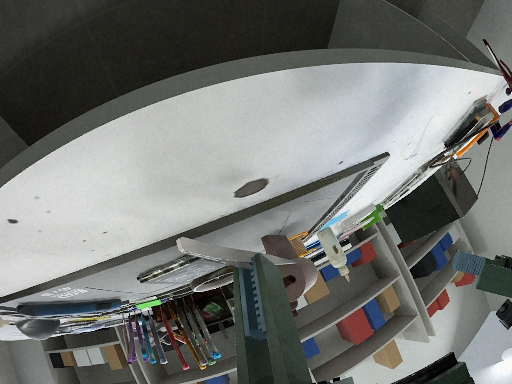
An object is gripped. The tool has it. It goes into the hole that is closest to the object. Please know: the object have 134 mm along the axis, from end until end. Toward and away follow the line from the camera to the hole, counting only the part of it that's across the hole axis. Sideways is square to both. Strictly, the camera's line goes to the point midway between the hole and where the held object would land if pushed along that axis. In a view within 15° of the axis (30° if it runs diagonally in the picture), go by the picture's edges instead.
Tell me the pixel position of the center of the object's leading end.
(288, 267)
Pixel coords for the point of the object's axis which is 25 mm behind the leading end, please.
(278, 266)
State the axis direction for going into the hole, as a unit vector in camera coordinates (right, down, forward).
[0.46, 0.18, 0.87]
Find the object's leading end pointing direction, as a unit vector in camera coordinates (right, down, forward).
[0.45, 0.36, 0.81]
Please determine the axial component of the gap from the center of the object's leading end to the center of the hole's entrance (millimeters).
4
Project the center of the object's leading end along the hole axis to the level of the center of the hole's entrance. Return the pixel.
(290, 267)
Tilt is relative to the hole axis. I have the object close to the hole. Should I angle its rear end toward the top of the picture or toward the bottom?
Bottom
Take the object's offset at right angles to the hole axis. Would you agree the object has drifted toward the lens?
Yes
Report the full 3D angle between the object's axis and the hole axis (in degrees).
11
